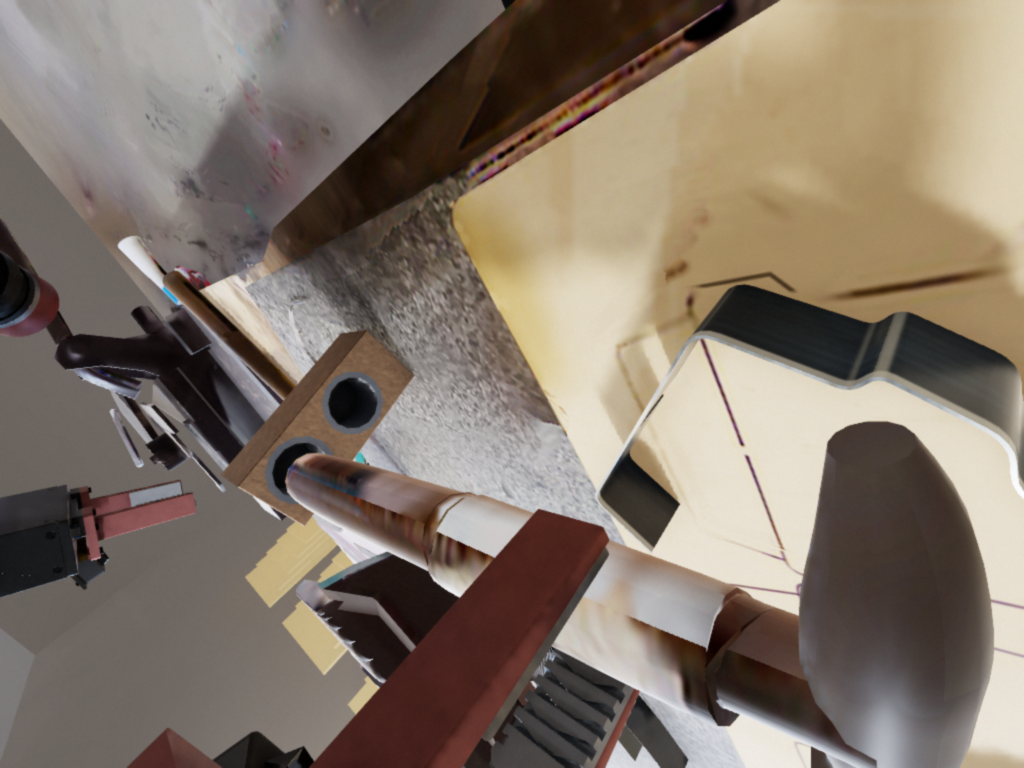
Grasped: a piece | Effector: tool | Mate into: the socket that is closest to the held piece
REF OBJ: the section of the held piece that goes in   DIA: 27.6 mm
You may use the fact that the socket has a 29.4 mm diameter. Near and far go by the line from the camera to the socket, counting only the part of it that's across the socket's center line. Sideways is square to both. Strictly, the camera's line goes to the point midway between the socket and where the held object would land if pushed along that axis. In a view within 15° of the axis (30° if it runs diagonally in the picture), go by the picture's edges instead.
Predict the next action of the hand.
Shift the piece 2 mm up in the image. Then push it straight in.
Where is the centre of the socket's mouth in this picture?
(301, 470)
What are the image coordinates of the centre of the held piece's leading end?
(311, 477)
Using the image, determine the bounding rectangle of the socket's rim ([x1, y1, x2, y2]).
[272, 442, 328, 497]
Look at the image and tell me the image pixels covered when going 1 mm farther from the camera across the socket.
1.8
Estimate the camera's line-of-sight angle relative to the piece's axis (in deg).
22.3
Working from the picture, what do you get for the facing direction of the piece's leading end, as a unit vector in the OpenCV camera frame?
[-0.67, -0.01, 0.74]
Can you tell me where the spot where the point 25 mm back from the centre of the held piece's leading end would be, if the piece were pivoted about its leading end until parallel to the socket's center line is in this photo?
(330, 486)
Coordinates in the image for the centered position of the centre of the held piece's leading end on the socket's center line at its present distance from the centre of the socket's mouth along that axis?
(312, 474)
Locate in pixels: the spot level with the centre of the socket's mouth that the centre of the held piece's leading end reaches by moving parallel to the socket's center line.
(300, 473)
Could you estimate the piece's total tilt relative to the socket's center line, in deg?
0.6
